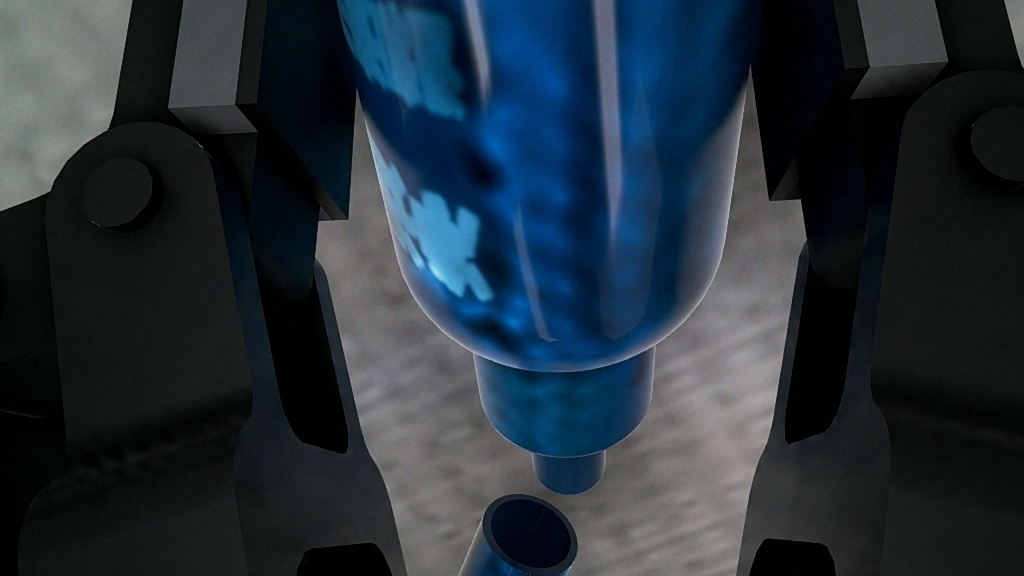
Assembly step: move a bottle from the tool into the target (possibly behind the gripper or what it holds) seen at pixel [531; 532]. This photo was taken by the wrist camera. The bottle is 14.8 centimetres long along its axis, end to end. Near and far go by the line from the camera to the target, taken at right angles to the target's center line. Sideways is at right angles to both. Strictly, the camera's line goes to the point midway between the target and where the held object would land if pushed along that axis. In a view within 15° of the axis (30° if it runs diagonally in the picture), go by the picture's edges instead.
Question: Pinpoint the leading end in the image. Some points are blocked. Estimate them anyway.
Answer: (569, 466)
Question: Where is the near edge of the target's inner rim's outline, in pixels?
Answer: (516, 561)
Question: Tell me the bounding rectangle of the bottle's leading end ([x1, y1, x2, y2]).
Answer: [533, 436, 605, 497]
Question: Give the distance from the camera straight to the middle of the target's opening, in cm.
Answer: 14.3 cm
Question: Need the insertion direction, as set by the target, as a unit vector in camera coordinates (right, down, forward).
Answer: [-0.30, 0.82, 0.49]
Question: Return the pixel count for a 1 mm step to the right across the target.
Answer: 5.6
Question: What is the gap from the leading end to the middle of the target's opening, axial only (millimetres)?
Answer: 15.5 mm
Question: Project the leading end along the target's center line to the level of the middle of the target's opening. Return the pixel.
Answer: (540, 525)
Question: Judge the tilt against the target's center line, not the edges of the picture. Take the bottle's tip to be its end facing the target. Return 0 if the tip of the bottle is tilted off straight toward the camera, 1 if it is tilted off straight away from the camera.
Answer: 1
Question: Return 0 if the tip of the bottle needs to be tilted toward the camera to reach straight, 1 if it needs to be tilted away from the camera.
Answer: 0
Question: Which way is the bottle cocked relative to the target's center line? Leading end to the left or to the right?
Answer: right
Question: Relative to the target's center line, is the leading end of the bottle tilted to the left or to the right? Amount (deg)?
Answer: right, 16°
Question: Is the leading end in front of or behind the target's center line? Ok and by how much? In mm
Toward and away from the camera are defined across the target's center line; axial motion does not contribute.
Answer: behind, 2.5 mm
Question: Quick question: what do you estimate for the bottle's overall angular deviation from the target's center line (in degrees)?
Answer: 24°
